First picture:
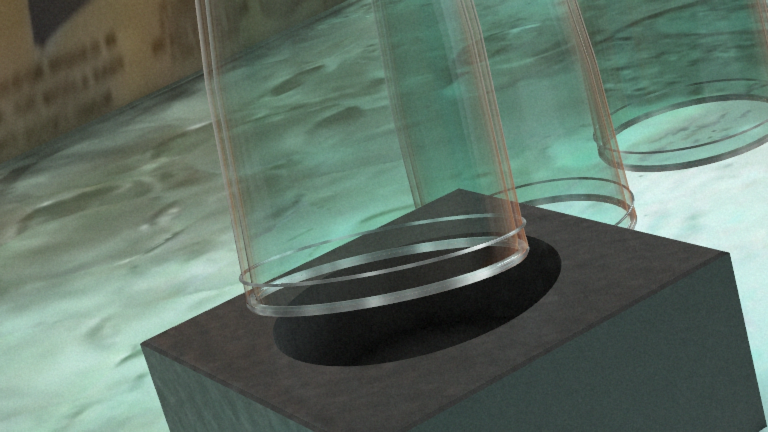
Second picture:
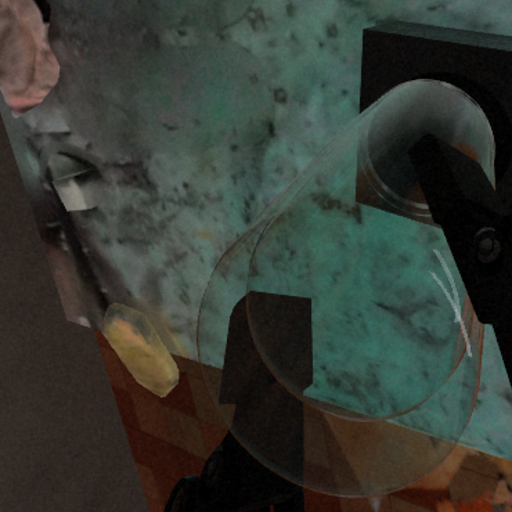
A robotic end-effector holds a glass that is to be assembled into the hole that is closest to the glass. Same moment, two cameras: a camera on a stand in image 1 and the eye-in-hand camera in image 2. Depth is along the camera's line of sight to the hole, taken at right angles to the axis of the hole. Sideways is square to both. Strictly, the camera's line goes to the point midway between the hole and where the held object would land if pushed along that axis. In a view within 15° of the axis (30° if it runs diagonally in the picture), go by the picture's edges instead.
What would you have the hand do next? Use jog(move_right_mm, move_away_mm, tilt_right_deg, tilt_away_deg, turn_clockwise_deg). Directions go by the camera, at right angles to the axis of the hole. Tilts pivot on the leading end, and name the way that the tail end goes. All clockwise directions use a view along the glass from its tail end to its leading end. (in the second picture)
jog(5.1, -4.8, -5, 12, 0)
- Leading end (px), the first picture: (388, 278)
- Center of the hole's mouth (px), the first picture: (415, 294)
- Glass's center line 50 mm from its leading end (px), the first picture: (343, 59)
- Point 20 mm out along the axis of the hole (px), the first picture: (393, 215)
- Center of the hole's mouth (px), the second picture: (444, 136)
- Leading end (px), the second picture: (427, 144)
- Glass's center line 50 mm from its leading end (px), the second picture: (404, 192)
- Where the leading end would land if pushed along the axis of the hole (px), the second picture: (431, 137)
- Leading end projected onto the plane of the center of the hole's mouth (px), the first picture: (396, 308)
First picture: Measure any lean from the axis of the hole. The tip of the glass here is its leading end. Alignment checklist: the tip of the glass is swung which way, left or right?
left
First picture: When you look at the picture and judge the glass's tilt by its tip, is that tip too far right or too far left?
The tip is too far left.
